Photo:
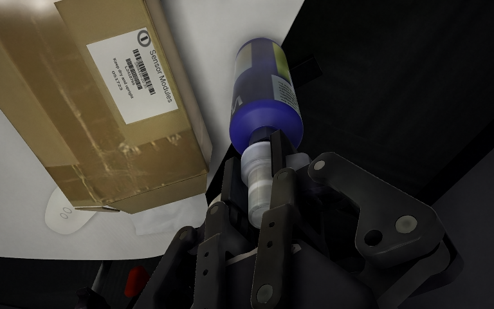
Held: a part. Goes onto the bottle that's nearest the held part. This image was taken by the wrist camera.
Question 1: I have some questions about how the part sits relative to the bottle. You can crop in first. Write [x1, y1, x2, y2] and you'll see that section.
[190, 100, 330, 240]
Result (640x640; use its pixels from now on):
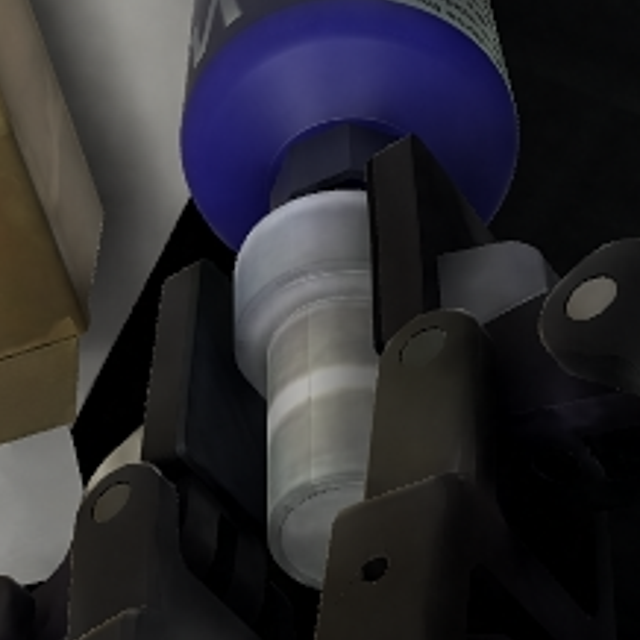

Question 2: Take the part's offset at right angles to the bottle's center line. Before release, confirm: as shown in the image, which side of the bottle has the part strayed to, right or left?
Left

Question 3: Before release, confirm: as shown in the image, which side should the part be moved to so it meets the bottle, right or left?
Right

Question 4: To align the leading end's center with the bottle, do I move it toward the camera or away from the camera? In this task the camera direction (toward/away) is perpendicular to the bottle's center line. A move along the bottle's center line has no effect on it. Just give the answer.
Away

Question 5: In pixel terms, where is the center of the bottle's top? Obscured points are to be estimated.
(354, 239)

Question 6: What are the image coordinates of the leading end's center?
(344, 277)

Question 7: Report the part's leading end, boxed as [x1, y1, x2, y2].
[234, 188, 454, 359]

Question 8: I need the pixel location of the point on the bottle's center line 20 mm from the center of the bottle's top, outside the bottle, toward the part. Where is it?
(360, 332)

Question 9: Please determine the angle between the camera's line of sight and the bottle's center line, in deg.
36 degrees

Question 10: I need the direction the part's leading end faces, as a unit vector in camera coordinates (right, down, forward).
[0.01, -0.61, 0.79]

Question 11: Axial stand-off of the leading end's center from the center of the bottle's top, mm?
11 mm

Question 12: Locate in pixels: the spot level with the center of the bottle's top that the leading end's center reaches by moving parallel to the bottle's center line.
(341, 227)

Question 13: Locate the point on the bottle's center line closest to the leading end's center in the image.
(357, 289)

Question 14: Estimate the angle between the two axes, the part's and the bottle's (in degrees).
1 degree
